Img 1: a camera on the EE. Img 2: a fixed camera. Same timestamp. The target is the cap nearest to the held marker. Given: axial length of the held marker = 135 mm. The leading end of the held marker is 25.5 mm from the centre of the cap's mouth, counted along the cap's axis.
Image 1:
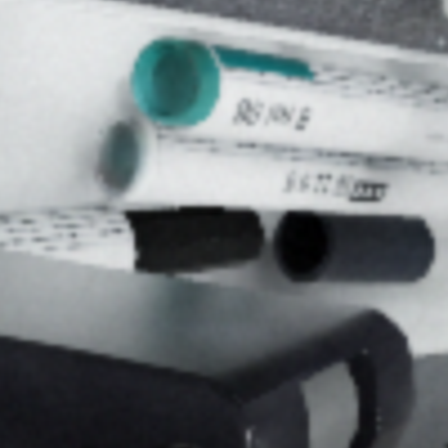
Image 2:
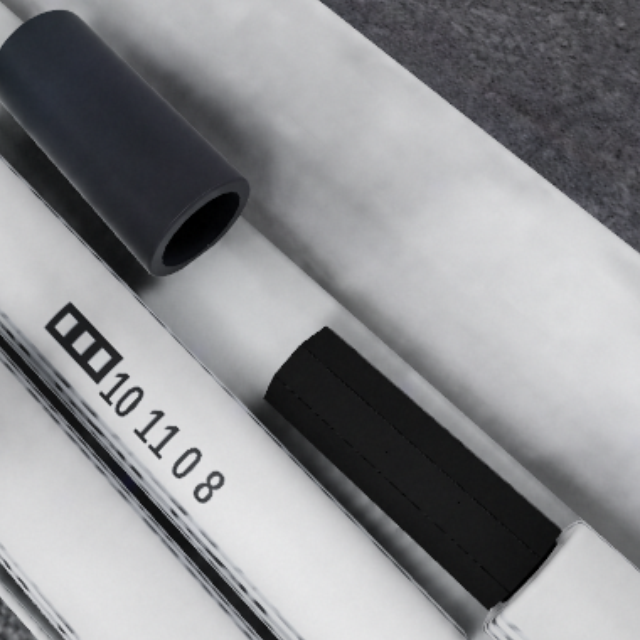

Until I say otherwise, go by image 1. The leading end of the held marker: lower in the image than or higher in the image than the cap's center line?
Higher
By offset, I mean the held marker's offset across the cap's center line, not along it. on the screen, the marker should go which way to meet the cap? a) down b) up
a
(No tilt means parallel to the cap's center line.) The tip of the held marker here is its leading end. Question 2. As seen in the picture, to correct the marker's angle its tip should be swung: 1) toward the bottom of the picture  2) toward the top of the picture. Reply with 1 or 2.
1
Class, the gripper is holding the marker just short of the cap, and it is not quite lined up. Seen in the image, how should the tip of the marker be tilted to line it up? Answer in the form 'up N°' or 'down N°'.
down 7°
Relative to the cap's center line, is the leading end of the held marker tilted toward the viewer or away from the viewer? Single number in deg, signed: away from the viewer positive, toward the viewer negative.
3
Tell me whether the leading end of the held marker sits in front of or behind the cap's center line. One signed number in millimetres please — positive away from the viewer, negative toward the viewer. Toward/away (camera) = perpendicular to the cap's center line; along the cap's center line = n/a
-5.0
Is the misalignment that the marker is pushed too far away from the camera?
No
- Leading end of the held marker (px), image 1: [241, 233]
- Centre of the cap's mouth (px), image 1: [303, 241]
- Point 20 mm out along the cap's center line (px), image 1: [243, 237]
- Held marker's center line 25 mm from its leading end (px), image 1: [156, 243]
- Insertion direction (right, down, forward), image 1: [0.72, 0.18, 0.67]
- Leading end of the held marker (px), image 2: [299, 363]
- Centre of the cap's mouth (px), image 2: [200, 228]
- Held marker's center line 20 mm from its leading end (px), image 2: [412, 466]
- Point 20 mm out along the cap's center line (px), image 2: [290, 324]
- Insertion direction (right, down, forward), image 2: [-0.66, -0.71, 0.25]
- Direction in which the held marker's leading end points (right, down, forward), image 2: [-0.69, -0.63, 0.35]
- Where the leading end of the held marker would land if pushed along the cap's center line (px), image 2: [179, 234]
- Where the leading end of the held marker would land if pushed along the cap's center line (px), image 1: [319, 239]
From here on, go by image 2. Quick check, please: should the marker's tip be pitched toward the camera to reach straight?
Yes
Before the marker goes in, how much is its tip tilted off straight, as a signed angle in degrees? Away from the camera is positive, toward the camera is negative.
+6°
